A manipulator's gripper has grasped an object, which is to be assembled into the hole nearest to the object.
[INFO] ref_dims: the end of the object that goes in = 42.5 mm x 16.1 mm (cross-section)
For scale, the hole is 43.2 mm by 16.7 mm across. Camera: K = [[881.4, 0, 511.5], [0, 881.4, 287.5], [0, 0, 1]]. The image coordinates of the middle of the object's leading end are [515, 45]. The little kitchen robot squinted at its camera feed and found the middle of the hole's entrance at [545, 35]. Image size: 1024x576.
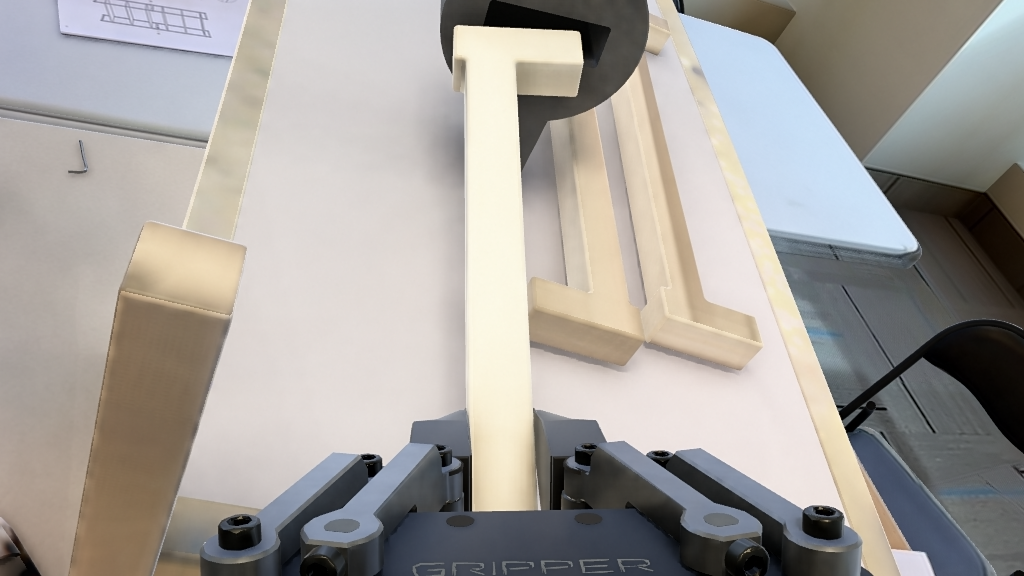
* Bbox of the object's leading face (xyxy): [452, 23, 580, 65]
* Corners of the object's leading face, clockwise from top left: [453, 23], [580, 29], [574, 65], [452, 60]
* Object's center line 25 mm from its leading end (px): [518, 98]
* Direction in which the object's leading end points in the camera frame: [-0.03, -0.84, 0.54]
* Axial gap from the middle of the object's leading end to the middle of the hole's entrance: 5 mm
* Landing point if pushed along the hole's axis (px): [515, 37]
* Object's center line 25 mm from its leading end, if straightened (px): [519, 85]

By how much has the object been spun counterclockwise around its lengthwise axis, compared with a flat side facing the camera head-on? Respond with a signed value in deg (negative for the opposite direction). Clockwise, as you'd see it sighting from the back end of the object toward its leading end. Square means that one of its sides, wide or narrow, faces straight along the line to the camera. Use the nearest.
-7.0

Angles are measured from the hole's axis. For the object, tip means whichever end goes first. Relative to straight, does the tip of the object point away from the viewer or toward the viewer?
toward

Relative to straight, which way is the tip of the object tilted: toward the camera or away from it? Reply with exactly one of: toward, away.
toward

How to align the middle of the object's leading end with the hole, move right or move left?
Right

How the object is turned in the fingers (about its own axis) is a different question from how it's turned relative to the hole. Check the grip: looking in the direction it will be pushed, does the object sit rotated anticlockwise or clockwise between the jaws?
It sits rotated clockwise between the jaws.

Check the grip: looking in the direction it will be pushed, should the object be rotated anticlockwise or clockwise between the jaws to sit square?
It should be rotated anticlockwise between the jaws.

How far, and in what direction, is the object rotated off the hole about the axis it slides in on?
11.1 degrees counterclockwise

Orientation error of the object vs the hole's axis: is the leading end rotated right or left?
Right
